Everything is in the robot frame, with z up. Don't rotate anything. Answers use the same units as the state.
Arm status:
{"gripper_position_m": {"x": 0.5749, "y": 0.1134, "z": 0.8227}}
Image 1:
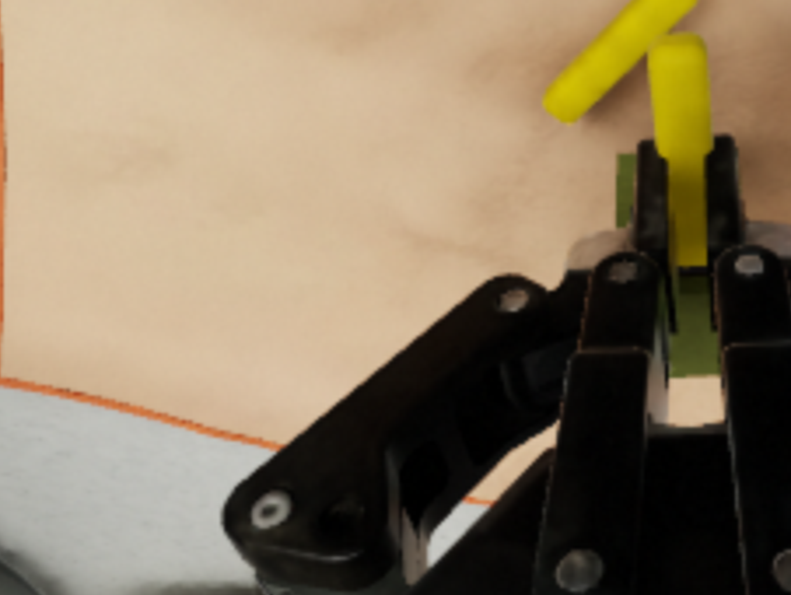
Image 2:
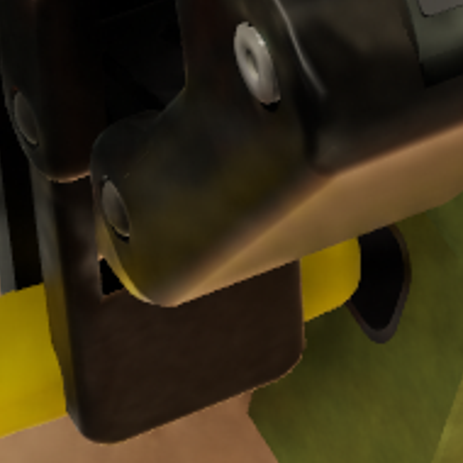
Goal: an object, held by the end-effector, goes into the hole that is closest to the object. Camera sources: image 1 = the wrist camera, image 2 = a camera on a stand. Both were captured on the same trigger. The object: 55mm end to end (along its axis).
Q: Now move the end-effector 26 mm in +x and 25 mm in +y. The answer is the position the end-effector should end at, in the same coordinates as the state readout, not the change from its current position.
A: {"x": 0.6009, "y": 0.1384, "z": 0.8227}
